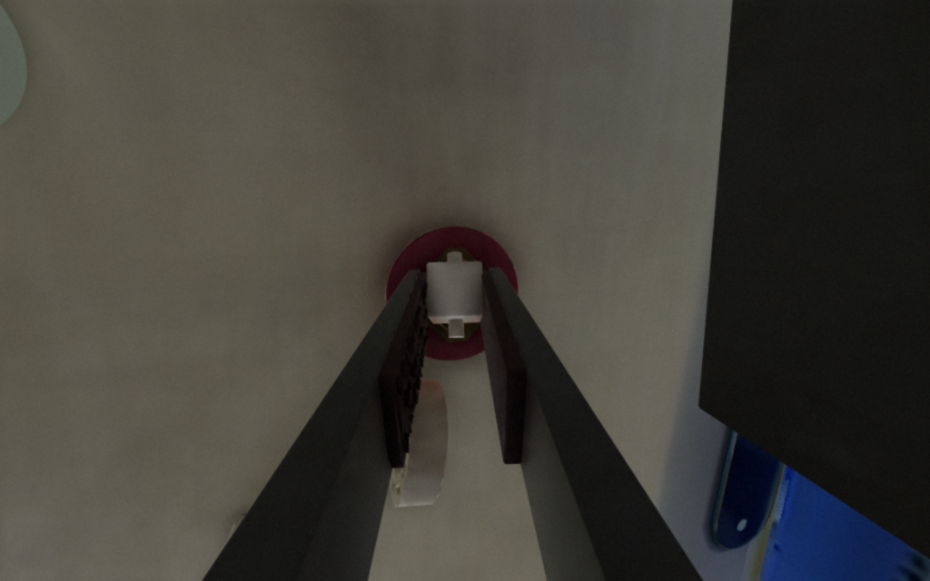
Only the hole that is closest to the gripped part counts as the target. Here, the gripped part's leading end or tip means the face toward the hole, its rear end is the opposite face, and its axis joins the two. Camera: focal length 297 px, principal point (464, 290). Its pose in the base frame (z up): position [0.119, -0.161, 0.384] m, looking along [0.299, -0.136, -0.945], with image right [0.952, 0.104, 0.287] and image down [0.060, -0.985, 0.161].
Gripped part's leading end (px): (455, 299)
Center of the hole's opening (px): (456, 296)
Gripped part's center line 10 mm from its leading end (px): (455, 293)
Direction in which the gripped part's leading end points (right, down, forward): [-0.01, 0.24, 0.97]
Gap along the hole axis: 6.9 mm
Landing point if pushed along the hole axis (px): (451, 296)
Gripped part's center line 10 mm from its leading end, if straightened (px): (463, 305)
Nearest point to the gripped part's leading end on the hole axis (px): (461, 299)

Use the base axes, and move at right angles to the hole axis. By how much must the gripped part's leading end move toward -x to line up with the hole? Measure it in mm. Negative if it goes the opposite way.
-2.2

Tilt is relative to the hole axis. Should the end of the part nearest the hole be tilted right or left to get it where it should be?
left

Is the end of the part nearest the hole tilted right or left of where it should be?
right

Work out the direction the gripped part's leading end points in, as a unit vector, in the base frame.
[0.29, -0.37, -0.88]

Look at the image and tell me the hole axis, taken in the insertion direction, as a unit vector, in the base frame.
[0.00, 0.00, -1.00]

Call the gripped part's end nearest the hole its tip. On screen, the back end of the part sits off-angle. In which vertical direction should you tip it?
Down
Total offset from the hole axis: 2.2 mm
